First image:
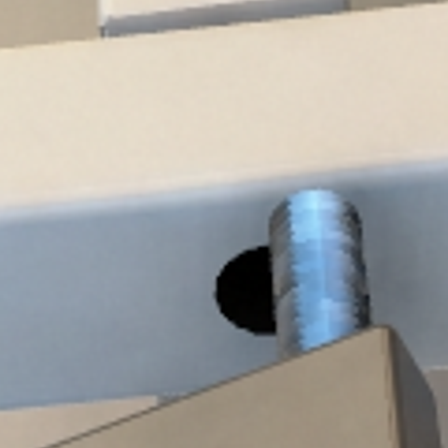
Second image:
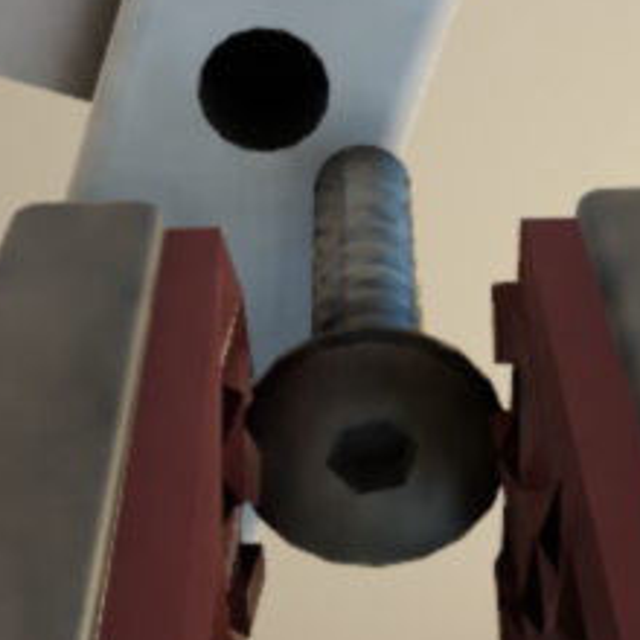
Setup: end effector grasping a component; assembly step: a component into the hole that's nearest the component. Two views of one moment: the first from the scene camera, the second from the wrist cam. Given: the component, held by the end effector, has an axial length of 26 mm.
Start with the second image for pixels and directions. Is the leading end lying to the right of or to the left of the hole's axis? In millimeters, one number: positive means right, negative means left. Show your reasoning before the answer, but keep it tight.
Leading end at (362, 185), hole at (263, 90)
Gap along the axis ≈ 1.7 mm
Pushed straight in, it lands at (362, 172)
Its miss has a component of 98.5 px right
Scale that way ≈ 20.38 px/mm
Offset = 98.5 / 20.38 = 4.8 mm
So: 4.8
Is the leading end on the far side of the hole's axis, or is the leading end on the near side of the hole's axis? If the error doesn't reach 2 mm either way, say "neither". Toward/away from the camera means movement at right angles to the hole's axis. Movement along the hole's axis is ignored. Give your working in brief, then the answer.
The second image: leading end at (362, 185), hole at (263, 90)
The first image: leading end at (313, 218), hole at (274, 290)
Let g be the gap along the axis, d the offset away from the second image's camera, and s the offset to the right in the second image
s ≈ 4.8 mm
In the second image it looks 4.2 mm out along the axis: 0.35 g + 0.93 d - 0.07 s = 4.2
In the first image it looks -3.5 mm out along the axis: 0.64 g - 0.26 d - 0.72 s = -3.5
Solving: g = 1.7 mm, d = 4.3 mm
So: far side
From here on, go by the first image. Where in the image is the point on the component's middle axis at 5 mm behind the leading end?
(319, 280)
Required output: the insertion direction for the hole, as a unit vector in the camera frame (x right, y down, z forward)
[-0.01, -0.61, 0.79]
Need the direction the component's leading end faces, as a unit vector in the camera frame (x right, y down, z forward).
[-0.01, -0.62, 0.79]
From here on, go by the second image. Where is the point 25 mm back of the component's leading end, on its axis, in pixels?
(372, 445)
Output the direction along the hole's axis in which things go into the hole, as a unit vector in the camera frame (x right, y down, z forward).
[-0.02, -0.46, 0.89]
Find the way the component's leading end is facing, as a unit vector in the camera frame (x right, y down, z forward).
[-0.01, -0.45, 0.89]
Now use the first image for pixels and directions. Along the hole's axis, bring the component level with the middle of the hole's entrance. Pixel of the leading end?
(311, 199)
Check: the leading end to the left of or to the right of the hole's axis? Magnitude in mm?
right, 2.4 mm
